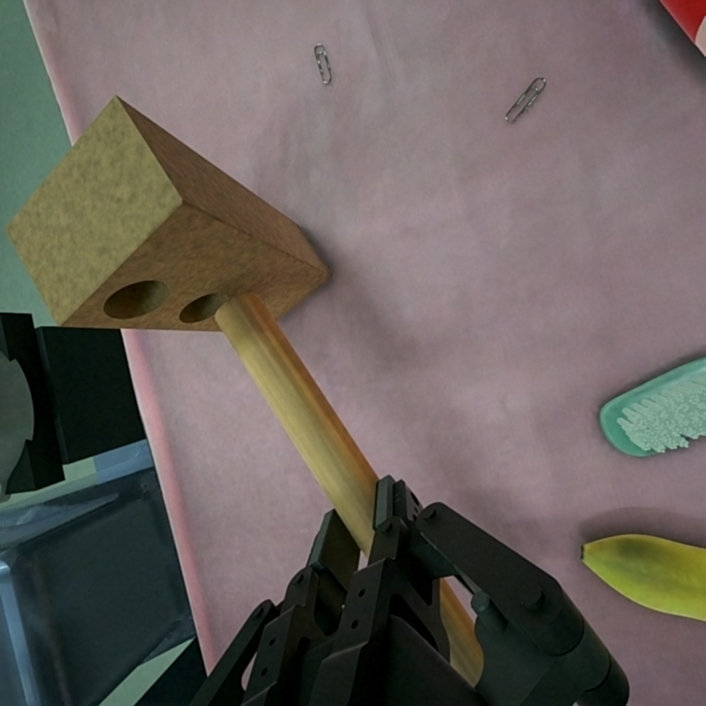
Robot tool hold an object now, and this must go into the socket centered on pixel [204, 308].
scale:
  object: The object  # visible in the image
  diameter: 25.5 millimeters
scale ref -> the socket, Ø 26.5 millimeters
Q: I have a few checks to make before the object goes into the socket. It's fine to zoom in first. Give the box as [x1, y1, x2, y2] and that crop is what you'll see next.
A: [80, 200, 370, 490]
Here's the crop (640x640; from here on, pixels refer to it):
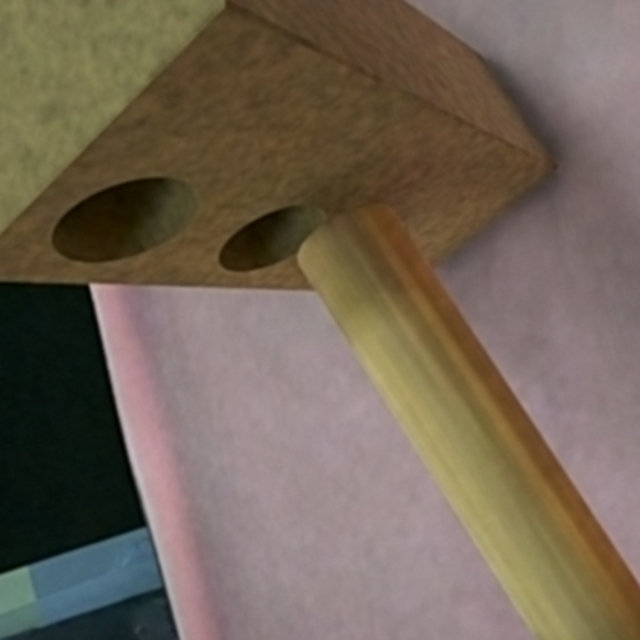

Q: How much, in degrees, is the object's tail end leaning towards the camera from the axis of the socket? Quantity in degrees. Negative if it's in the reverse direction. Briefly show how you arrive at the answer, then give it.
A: If it were straight, the object would be seen about 67° from end-on
It's seen about 67° from end-on
Its tail end leans 67 - 67 = 0°
=> 0

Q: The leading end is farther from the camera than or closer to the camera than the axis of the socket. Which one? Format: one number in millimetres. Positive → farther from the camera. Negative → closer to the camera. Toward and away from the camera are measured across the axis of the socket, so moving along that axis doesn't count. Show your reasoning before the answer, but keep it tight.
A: Leading end at (345, 234), socket at (274, 239)
Gap along the axis ≈ 8.5 mm
Pushed straight in, it lands at (327, 206)
Its miss has a component of 4.5 px closer to the camera
Scale that way ≈ 1.87 px/mm
Offset = 4.5 / 1.87 = 2.4 mm
=> -2.4

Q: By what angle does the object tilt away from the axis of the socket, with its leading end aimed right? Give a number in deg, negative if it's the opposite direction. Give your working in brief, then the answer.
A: Leading end at (345, 234)
50 mm back along its center line: (457, 408)
If it were straight, that would be at (455, 409)
The difference has a component of 2.2 px right
At about 4.43 px/mm, that's 2.2 / 4.43 = 0.5 mm
Its tail end leans asin(0.5 / 50) = 1° that way, so its leading end points left
=> -1

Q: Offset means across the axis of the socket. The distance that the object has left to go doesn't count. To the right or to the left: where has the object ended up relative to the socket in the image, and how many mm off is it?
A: To the right, 14.5 mm
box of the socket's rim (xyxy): [218, 204, 325, 272]
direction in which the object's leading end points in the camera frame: [-0.56, -0.82, 0.12]
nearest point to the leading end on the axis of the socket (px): (291, 268)
